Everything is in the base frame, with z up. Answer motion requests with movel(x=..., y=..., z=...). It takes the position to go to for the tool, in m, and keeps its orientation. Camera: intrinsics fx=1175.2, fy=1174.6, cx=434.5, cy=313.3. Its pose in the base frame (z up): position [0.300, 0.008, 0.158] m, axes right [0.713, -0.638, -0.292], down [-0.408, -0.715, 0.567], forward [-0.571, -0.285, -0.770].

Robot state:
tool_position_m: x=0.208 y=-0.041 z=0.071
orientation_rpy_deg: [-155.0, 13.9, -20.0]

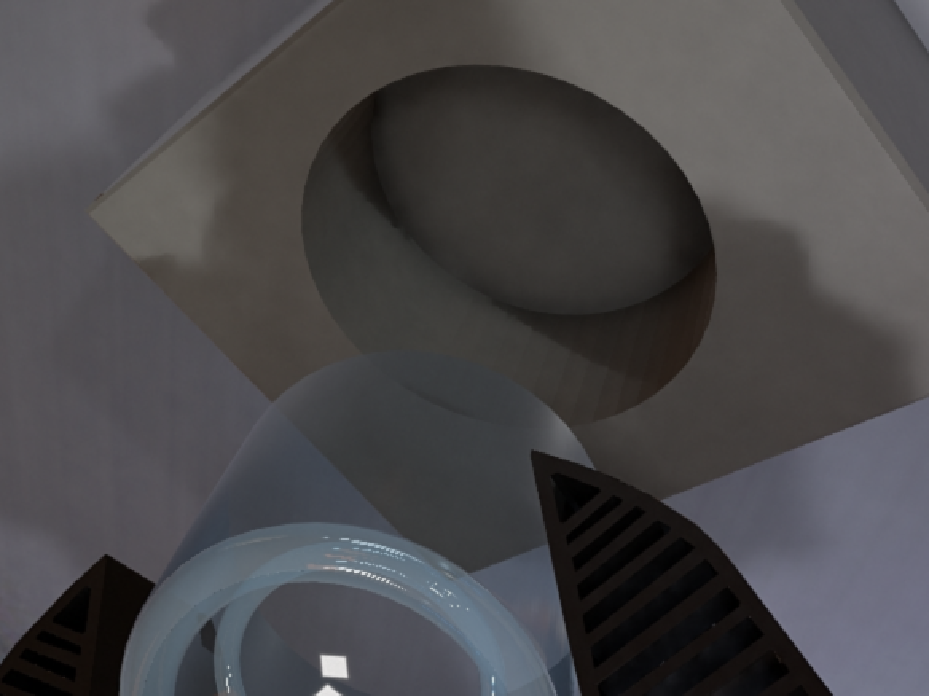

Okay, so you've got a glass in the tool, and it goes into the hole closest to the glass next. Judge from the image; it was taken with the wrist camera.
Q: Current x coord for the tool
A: 0.208 m

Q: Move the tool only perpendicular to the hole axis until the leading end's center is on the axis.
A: movel(x=0.234, y=-0.020, z=0.071)

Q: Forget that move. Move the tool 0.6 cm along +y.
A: movel(x=0.208, y=-0.035, z=0.071)
